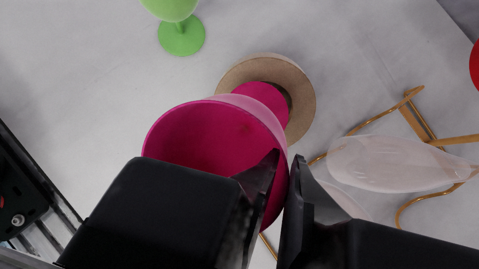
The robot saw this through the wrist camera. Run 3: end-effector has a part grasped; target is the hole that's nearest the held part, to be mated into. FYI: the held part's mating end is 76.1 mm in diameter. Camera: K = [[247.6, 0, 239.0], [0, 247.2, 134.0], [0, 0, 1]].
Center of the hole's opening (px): [263, 109]
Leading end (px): [255, 114]
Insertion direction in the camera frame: [0.06, -0.48, 0.88]
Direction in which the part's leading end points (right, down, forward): [0.21, -0.28, 0.94]
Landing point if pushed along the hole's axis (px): [255, 101]
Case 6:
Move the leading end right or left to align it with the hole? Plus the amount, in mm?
Right, 10.3 mm
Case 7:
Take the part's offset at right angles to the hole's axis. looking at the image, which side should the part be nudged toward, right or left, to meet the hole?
right
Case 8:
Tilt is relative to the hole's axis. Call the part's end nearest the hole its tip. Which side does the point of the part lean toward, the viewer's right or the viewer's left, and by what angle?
The viewer's right, 7.8°
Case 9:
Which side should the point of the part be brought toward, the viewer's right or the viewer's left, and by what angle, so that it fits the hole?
The viewer's left, 7.8°
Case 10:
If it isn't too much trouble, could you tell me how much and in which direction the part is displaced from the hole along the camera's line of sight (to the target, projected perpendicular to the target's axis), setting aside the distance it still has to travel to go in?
12.5 mm toward the camera
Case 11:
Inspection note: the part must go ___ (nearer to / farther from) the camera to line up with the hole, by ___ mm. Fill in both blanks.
Farther from, 12.5 mm
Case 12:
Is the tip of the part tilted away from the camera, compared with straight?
Yes
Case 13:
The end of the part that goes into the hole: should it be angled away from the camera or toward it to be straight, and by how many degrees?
Toward the camera, 12.3°
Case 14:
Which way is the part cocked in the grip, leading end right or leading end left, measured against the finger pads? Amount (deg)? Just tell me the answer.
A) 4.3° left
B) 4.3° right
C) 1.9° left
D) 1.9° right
C
